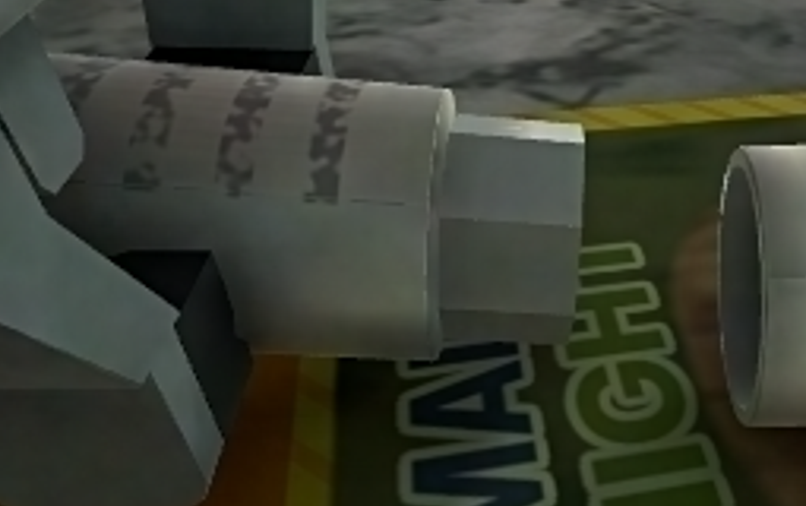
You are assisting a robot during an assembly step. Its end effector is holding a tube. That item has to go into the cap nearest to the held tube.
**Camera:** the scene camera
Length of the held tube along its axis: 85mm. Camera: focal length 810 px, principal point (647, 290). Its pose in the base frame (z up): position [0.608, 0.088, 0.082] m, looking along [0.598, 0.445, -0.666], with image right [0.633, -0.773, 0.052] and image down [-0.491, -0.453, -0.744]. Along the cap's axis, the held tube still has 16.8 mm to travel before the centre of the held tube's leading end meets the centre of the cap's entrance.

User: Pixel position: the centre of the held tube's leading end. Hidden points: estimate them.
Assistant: (576, 234)
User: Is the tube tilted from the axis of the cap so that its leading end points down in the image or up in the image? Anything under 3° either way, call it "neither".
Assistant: Down
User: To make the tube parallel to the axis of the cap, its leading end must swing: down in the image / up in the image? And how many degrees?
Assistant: 5° up
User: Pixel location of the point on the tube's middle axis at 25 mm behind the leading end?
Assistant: (336, 218)
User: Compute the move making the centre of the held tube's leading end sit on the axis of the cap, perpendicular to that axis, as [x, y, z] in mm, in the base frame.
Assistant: [-5.5, -5.2, -1.4]
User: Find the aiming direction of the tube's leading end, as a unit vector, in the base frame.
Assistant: [0.69, -0.72, -0.09]
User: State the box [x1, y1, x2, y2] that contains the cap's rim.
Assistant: [719, 165, 761, 408]
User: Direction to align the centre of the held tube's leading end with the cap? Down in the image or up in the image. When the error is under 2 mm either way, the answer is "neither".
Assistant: Down
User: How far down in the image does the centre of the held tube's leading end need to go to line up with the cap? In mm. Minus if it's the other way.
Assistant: +5.9
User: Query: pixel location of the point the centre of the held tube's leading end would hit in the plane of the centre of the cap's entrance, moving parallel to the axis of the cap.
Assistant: (728, 231)
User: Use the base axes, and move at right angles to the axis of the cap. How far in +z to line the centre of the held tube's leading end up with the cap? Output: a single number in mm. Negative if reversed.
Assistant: -1.4
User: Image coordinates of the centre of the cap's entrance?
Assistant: (737, 286)
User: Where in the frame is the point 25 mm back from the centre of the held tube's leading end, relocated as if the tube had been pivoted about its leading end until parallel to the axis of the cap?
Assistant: (342, 239)
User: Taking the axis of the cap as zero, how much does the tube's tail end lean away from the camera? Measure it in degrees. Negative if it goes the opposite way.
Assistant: -5
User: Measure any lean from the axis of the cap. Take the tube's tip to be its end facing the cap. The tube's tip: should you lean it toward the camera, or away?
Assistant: toward
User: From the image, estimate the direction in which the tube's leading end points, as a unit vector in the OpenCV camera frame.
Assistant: [0.99, 0.06, 0.15]
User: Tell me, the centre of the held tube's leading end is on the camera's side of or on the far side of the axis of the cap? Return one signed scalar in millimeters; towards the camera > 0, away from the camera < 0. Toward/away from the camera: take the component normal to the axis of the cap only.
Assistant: -4.9
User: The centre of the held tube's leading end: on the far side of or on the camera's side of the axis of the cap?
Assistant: Far side
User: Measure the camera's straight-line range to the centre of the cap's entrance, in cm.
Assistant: 8.5 cm
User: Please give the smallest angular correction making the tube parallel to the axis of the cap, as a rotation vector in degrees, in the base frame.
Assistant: [-5, -5, -1]
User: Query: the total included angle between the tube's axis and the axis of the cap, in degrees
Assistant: 7
